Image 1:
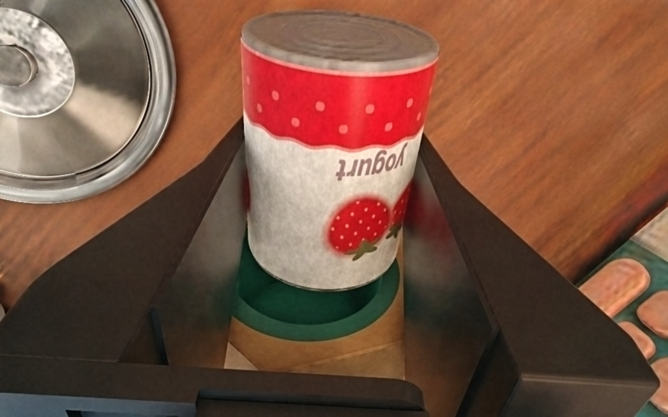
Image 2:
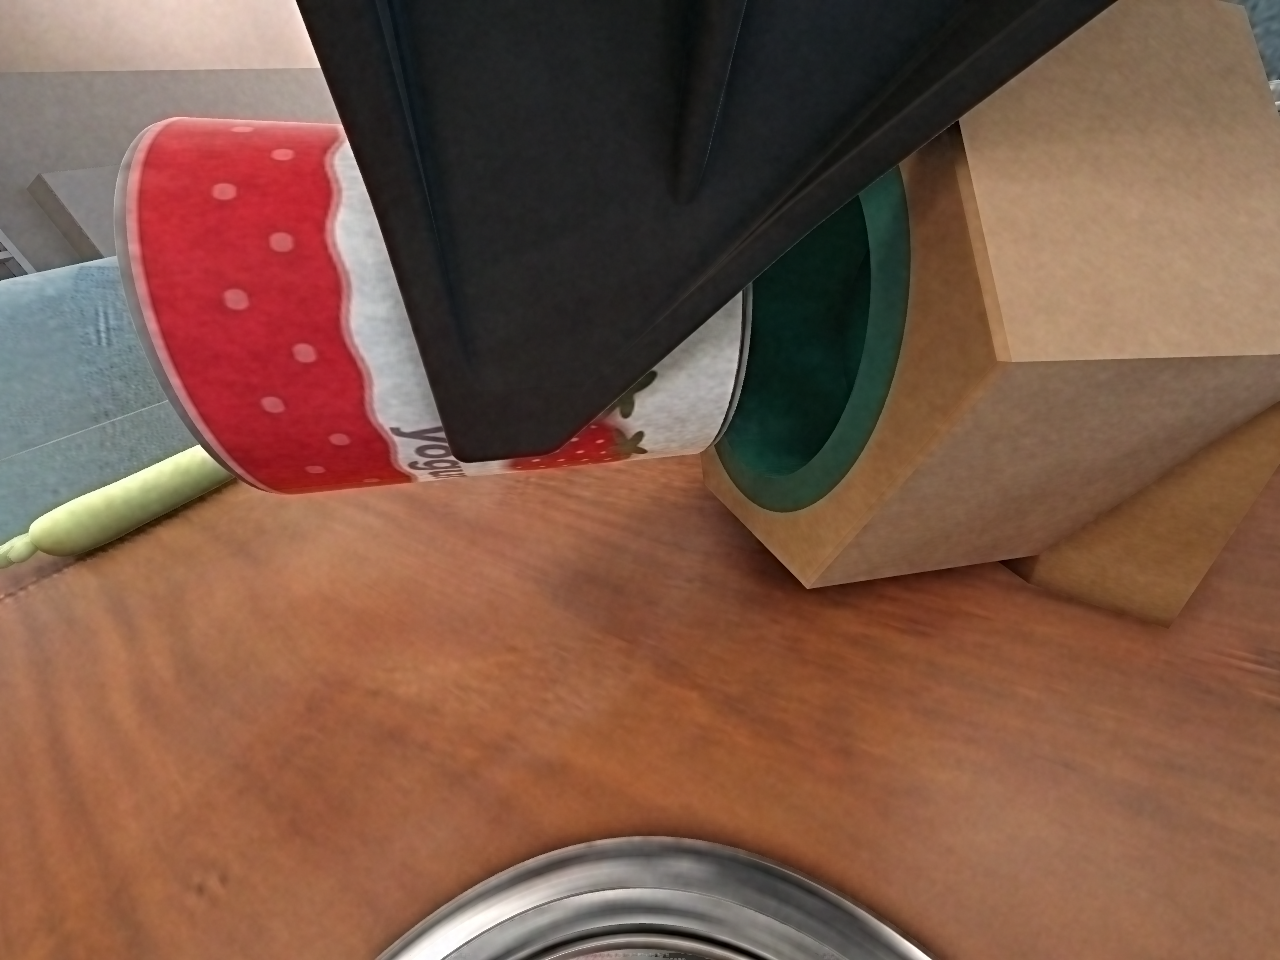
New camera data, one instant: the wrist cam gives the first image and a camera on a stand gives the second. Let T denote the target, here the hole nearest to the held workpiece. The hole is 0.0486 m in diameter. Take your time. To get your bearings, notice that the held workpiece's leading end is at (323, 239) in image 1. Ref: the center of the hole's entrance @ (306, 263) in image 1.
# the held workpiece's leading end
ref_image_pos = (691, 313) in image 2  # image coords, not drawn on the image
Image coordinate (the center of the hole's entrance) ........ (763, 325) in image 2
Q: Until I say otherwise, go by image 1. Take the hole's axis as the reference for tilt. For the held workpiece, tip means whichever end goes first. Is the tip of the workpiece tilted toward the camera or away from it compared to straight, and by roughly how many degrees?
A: Toward the camera, 2°

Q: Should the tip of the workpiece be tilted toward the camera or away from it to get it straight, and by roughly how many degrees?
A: Away from the camera, 2°
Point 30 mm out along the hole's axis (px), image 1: (312, 186)
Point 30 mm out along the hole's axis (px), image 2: (575, 326)
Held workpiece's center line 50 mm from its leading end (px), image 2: (350, 325)
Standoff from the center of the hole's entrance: 10.8 mm
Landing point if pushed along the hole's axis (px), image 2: (752, 313)
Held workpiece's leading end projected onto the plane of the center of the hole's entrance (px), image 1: (321, 264)

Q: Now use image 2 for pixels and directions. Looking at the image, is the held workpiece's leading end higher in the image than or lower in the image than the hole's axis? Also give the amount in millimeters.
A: Higher, 1.9 mm
